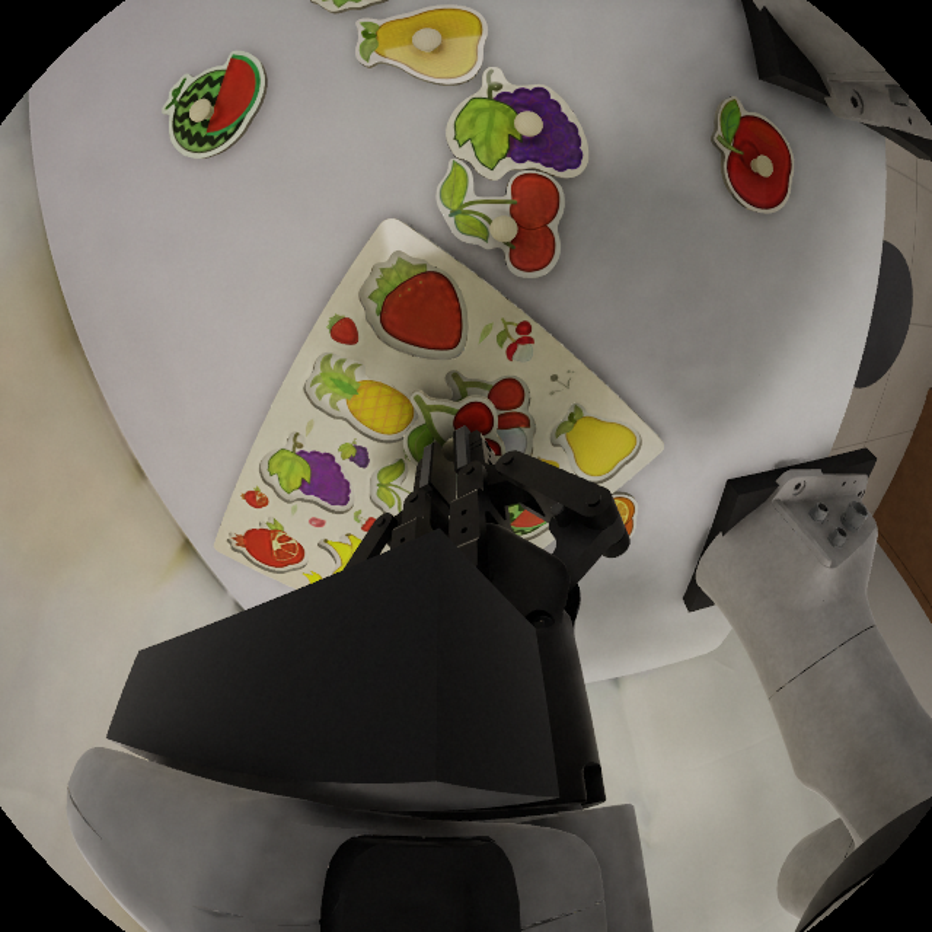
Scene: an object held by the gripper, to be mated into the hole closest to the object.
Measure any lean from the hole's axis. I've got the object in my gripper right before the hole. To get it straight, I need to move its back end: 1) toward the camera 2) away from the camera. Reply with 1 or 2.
2
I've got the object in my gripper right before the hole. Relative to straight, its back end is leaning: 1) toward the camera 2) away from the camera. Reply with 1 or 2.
1
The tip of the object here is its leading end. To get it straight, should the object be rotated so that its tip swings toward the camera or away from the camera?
Toward the camera
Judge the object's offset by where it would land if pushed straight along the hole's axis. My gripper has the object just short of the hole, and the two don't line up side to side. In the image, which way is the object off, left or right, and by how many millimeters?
Left, 20 mm
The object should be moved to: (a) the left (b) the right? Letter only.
b
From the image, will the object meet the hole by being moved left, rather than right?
No
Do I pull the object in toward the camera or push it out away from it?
Pull it in toward the camera, 3 mm.
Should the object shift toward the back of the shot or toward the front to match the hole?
Toward the front
